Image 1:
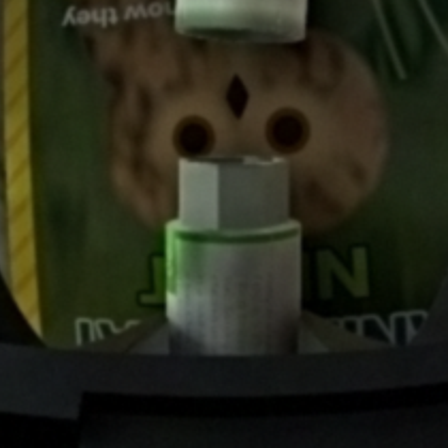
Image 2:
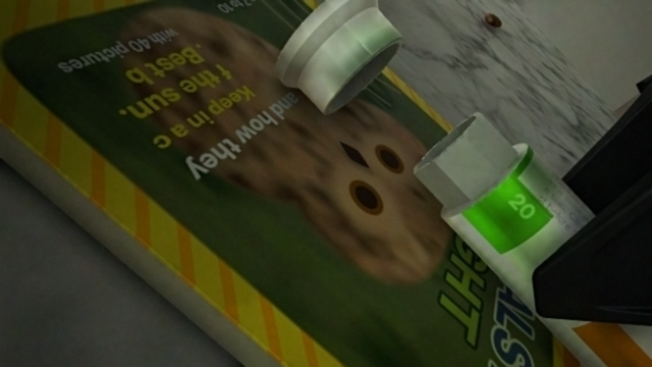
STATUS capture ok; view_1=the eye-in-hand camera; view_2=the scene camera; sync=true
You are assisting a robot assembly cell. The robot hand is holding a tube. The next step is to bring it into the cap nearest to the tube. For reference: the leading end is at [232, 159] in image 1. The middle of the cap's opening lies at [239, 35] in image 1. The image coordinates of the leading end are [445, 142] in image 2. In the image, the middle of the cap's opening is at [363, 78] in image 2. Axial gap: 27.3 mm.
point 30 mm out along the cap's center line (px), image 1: [229, 170]
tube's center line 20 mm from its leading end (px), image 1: [233, 250]
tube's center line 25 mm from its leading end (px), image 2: [510, 210]
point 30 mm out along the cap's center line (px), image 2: [439, 160]
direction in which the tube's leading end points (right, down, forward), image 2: [-0.69, -0.72, -0.01]
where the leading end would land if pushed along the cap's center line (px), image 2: [375, 66]
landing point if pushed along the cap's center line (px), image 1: [241, 33]

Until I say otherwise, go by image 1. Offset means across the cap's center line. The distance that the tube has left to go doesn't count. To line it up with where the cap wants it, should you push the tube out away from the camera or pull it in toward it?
Push out

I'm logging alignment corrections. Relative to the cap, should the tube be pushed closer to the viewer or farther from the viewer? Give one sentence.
It should be pushed farther from the viewer.

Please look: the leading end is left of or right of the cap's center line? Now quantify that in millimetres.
0.5 mm right

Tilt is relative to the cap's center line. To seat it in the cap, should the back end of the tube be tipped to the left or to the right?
left

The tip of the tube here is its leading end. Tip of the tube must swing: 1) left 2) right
2

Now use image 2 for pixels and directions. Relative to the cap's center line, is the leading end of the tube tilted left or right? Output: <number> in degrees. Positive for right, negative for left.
-1

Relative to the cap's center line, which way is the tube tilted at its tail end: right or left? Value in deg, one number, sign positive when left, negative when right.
-1
